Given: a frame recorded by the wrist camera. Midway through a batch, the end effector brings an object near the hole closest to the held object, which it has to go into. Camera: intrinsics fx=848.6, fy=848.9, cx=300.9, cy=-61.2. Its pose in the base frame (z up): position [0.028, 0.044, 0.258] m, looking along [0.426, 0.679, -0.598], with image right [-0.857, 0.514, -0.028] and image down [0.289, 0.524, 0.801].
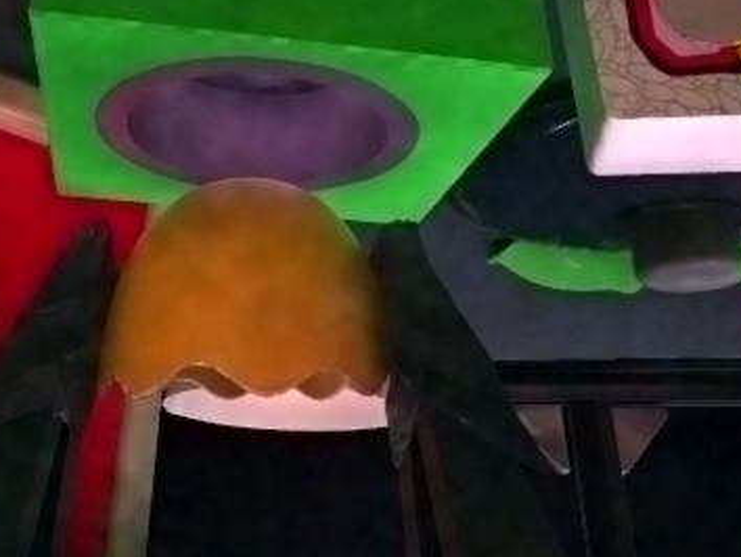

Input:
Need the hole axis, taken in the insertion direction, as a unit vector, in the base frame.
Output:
[0.00, 0.00, -1.00]
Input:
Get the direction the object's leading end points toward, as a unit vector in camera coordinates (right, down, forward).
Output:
[0.01, -0.87, 0.49]
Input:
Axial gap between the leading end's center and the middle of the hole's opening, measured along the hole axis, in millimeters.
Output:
6.8 mm
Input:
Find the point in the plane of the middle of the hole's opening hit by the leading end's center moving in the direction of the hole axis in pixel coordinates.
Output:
(254, 141)
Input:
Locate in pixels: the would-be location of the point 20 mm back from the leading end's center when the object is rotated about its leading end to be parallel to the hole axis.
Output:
(243, 312)
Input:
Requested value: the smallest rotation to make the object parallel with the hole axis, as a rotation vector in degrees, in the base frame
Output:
[7, -3, 0]
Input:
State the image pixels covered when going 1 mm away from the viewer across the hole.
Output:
2.5
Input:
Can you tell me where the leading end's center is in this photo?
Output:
(251, 181)
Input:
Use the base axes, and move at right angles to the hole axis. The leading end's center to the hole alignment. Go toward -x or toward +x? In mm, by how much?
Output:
1.9 mm -x
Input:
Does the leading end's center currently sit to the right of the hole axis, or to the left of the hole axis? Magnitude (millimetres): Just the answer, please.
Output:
0.4 mm left
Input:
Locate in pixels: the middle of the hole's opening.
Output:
(257, 135)
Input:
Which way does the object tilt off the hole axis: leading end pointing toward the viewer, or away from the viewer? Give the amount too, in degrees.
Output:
7° toward
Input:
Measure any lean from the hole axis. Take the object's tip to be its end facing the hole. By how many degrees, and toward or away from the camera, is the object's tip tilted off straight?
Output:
7 degrees, toward the camera.
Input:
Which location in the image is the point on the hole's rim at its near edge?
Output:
(261, 74)
